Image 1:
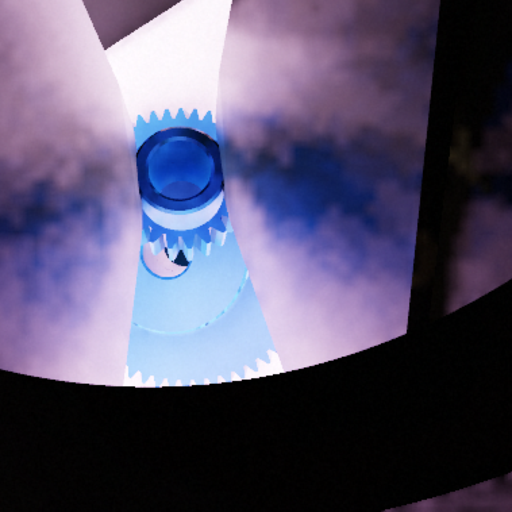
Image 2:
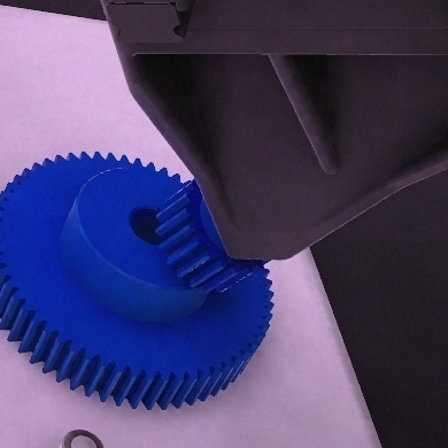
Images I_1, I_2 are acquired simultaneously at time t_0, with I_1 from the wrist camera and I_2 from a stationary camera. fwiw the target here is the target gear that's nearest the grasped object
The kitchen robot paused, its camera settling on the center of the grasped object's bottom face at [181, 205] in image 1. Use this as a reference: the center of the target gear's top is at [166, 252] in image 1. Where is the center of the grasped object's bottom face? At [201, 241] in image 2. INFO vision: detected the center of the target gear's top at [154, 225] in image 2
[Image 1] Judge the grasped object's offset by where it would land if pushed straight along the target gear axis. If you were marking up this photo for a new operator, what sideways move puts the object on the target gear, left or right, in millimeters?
Left, 4 mm
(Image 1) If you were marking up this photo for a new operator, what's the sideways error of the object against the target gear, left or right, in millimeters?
Right, 4 mm
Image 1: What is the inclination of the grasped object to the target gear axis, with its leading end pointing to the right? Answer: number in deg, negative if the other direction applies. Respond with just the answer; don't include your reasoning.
-9
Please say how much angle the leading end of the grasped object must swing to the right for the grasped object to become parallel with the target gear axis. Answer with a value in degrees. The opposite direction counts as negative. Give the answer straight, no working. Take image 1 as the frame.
9
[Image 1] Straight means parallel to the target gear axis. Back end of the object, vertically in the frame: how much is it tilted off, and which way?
17°, up
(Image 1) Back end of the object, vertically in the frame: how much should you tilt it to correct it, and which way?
17°, down
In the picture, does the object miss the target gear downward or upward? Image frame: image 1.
It misses upward in the picture.
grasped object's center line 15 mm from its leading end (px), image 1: [180, 179]
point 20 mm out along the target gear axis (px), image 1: [141, 262]
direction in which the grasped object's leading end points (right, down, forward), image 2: [-0.60, 0.38, 0.71]
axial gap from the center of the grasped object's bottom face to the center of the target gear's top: 5 mm
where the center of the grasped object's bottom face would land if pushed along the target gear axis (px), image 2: [192, 258]
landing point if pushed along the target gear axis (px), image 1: [186, 205]
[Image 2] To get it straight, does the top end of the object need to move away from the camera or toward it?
Away
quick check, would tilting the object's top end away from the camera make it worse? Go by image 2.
no
